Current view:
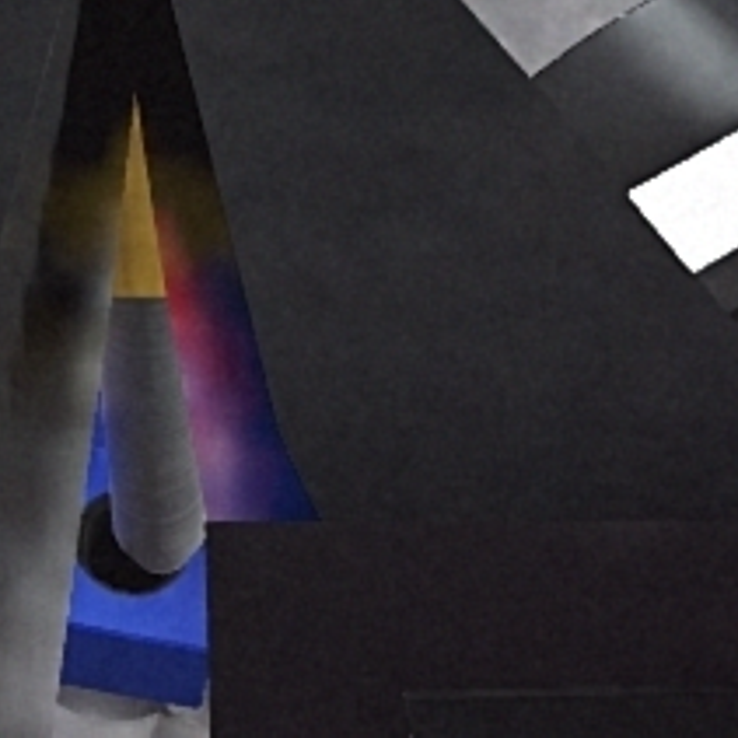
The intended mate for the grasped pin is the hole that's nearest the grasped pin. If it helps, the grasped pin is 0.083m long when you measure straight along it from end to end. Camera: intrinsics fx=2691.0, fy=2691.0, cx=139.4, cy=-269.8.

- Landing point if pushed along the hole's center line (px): (140, 629)
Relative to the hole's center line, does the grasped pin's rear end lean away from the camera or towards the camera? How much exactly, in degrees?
Towards, 9°
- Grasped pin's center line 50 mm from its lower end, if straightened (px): (275, 127)
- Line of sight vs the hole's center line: 31°
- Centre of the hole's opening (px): (130, 542)
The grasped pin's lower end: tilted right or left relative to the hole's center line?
Right
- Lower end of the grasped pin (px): (162, 548)
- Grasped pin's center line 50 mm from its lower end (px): (141, 202)
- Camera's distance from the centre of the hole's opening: 22.3 cm
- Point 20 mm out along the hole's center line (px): (166, 401)
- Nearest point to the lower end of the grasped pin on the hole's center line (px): (151, 460)
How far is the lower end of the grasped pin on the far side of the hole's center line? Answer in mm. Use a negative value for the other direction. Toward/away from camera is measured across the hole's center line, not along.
-7.0
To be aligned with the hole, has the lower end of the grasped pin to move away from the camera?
Yes
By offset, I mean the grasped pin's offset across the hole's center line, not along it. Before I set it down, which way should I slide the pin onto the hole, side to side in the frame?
Left
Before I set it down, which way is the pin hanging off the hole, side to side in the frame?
Right
